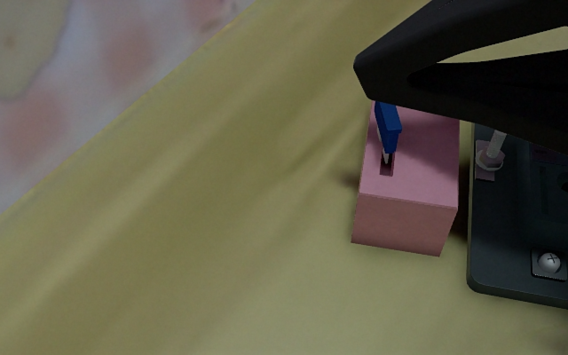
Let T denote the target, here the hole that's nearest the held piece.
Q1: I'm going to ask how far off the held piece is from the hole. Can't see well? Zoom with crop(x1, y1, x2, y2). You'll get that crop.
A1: crop(330, 90, 460, 220)
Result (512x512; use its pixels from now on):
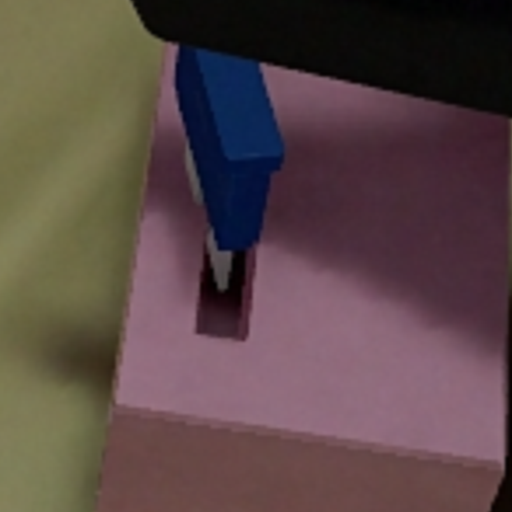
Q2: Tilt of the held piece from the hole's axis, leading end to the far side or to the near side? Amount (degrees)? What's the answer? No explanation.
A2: 0 deg
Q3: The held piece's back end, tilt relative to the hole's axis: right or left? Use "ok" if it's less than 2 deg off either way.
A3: ok
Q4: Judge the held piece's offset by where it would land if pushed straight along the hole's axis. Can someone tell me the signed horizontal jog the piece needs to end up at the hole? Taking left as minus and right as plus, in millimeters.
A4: +2.4 mm
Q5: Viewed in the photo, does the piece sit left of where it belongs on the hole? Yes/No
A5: Yes
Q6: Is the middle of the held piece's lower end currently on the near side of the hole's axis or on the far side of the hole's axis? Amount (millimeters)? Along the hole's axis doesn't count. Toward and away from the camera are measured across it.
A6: Far side, 1.7 mm
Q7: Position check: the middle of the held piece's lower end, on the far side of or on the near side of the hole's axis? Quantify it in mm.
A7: Far side, 1.7 mm
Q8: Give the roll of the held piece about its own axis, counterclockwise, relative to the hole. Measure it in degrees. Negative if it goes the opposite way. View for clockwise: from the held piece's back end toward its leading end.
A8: 17
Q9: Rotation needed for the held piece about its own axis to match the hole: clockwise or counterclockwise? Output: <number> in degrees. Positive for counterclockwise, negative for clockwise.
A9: -17
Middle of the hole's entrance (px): (231, 246)
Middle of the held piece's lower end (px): (204, 224)
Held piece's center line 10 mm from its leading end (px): (218, 139)
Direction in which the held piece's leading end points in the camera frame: [0.02, 0.61, 0.79]
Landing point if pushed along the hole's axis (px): (204, 225)
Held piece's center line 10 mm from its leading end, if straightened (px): (221, 139)
